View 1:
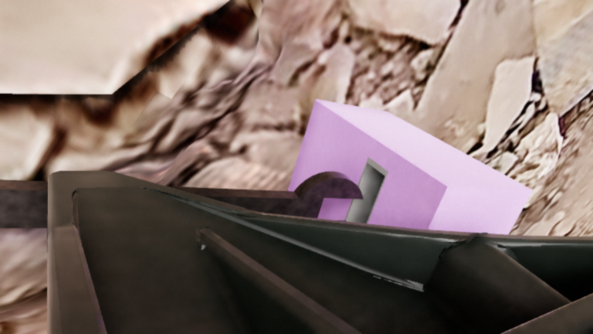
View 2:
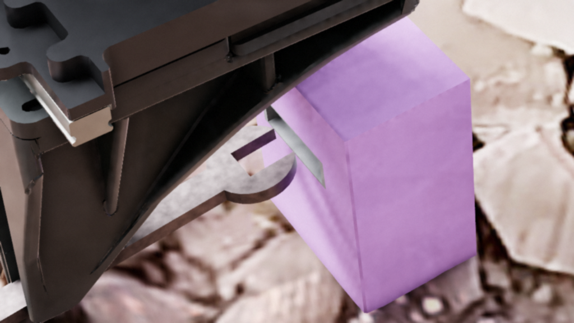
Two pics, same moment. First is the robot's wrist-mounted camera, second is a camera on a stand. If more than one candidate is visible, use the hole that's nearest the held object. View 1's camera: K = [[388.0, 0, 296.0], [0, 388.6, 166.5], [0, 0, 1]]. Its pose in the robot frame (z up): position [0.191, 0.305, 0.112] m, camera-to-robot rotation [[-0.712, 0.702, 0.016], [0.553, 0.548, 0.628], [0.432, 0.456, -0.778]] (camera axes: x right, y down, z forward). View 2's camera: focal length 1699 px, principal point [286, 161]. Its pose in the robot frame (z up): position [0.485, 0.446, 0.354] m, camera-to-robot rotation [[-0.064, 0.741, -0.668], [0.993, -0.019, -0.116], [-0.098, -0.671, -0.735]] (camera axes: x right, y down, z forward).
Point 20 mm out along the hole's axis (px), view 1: [304, 209]
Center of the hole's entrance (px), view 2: [292, 140]
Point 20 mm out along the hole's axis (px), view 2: [225, 174]
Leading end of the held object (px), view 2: [285, 144]
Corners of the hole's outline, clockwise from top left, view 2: [264, 98], [319, 161], [322, 184], [268, 121]
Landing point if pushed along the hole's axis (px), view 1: [360, 210]
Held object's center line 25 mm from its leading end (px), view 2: [202, 192]
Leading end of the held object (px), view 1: [354, 210]
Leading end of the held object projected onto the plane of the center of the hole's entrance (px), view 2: [293, 140]

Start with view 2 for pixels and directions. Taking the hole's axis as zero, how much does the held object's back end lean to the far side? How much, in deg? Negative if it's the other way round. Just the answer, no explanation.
1.9

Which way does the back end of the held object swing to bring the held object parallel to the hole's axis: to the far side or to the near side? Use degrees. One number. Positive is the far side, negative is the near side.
-1.9
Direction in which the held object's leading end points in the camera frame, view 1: [0.89, 0.06, 0.45]
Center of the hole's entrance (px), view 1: [360, 209]
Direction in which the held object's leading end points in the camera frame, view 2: [0.84, -0.49, 0.25]

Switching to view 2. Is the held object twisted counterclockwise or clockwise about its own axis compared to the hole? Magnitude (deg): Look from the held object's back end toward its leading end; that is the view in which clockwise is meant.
Clockwise, 0.2°
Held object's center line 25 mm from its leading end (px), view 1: [278, 208]
